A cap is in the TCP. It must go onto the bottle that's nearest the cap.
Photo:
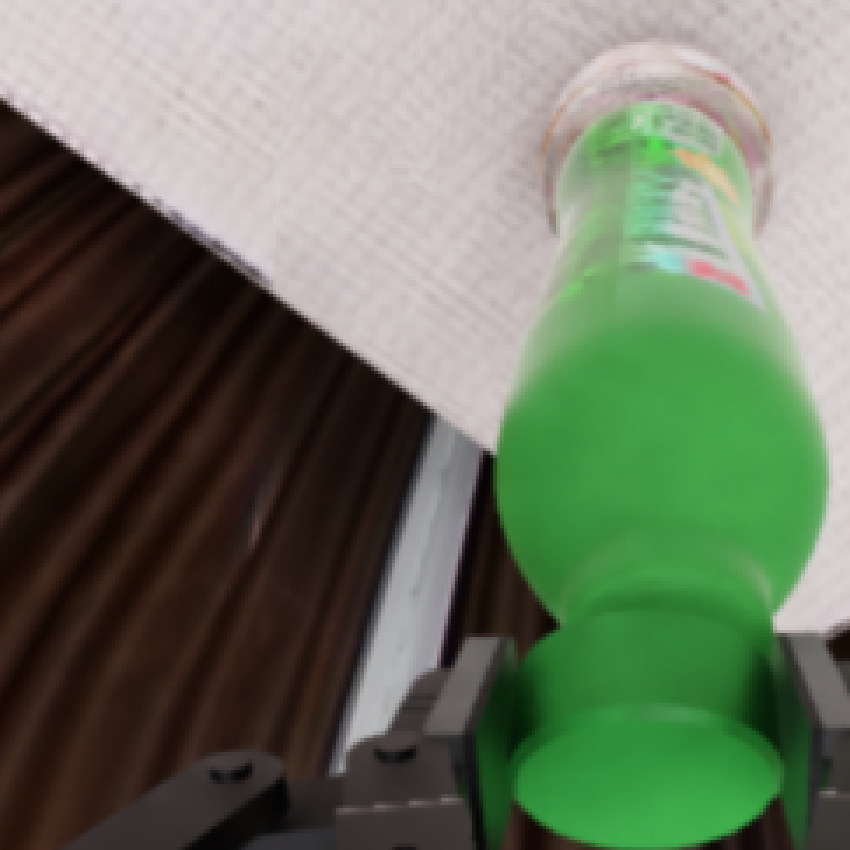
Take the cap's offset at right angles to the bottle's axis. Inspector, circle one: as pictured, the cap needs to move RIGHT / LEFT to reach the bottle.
Right
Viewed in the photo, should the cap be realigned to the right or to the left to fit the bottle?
Right
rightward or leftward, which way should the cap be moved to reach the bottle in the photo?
rightward
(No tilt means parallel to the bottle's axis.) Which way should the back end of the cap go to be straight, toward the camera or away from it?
Toward the camera, by 9°.
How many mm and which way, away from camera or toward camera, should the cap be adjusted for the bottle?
2.6 mm toward the camera.
